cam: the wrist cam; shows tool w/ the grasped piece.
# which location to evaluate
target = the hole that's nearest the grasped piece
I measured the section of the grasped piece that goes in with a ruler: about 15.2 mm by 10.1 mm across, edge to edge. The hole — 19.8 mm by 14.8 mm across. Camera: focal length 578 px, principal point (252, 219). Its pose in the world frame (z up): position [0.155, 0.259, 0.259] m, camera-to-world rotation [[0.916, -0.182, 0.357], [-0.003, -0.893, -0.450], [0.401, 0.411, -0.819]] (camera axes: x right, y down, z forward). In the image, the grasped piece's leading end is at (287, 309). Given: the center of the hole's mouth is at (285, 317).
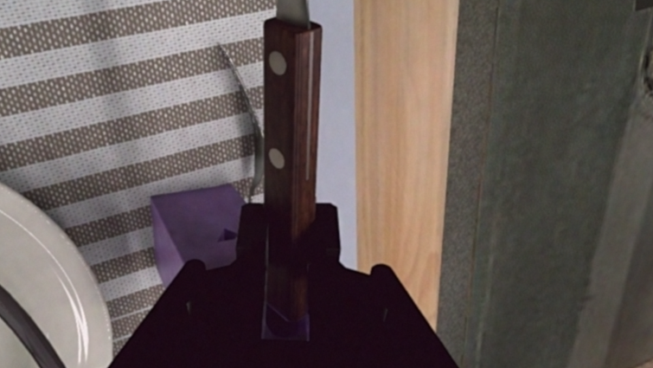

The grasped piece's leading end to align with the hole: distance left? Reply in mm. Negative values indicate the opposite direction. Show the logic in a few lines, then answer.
Leading end at (287, 309), hole at (285, 317)
Gap along the axis ≈ 3.4 mm
Pushed straight in, it lands at (286, 318)
Its miss has a component of 1.0 px right
Scale that way ≈ 3.03 px/mm
Offset = 1.0 / 3.03 = 0.3 mm
Answer: 0.3
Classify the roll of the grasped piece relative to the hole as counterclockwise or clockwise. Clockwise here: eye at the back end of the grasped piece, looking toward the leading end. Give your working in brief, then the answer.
Across its leading end, its midline runs from (277, 315) to (296, 303)
Matched to the hole, that would run from (274, 313) to (299, 306)
So it's rolled about 19° counterclockwise
Answer: Counterclockwise
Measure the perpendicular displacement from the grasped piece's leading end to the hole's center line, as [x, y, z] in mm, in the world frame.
[-0.1, 0.0, -0.5]
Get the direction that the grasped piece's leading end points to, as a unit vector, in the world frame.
[0.09, -0.98, -0.16]
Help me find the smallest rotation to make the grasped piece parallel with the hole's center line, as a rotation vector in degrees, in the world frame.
[-9, 0, -5]
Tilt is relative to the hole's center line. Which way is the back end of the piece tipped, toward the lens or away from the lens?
Toward the lens
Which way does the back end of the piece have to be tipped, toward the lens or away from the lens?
Away from the lens
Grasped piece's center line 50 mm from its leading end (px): (289, 181)
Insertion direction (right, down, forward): [0.00, 0.89, 0.45]
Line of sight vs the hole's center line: 54 degrees
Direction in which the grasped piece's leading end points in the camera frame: [0.02, 0.80, 0.60]
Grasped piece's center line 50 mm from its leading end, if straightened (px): (291, 166)
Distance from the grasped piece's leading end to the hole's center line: 0.5 mm
